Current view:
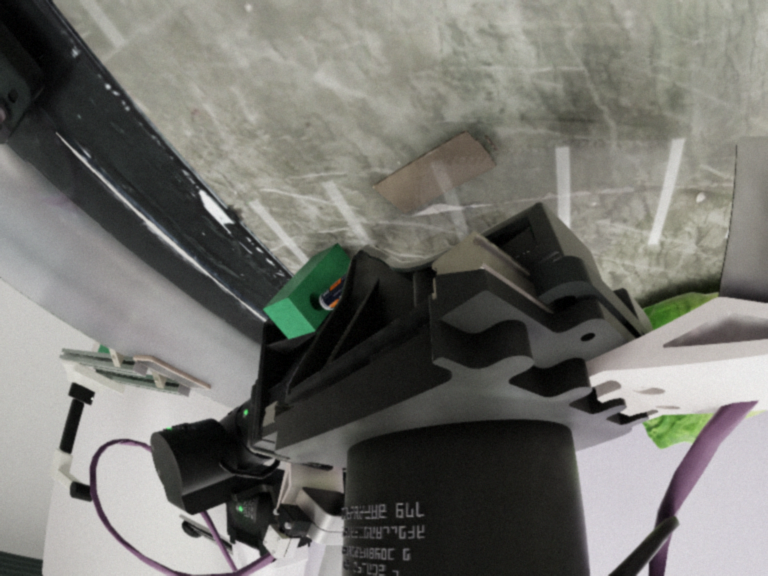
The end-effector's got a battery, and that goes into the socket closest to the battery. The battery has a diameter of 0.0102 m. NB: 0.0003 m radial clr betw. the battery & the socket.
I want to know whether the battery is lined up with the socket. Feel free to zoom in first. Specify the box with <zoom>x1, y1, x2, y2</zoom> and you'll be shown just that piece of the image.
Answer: <zoom>270, 240, 370, 340</zoom>
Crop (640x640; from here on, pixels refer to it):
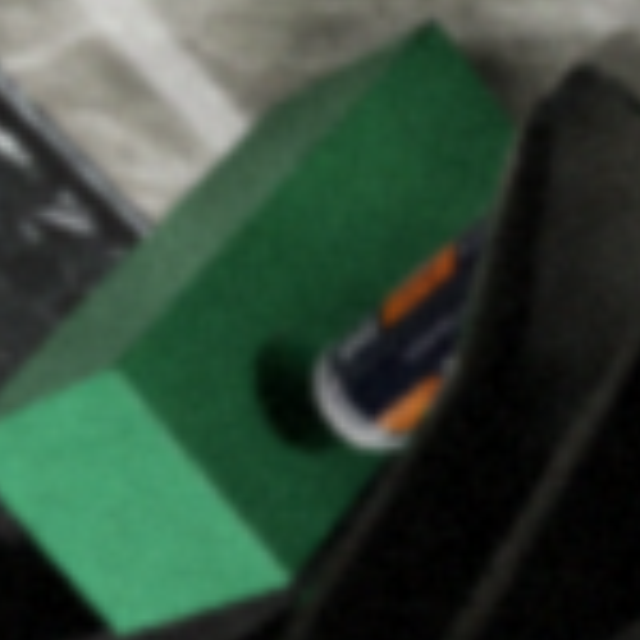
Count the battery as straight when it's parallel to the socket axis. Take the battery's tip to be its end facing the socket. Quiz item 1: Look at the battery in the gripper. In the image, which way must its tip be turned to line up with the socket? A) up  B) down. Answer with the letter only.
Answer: A
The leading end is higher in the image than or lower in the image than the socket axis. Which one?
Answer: Lower
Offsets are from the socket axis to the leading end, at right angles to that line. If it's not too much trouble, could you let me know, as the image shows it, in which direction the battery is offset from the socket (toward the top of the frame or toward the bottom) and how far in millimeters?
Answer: Toward the bottom of the frame, 2 mm
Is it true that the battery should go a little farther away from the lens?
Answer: No
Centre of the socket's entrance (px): (307, 390)
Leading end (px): (364, 395)
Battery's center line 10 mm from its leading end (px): (427, 344)
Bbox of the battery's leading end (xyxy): [310, 339, 416, 452]
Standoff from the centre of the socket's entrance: 3 mm
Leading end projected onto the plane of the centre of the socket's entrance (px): (345, 402)
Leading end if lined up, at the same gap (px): (326, 382)
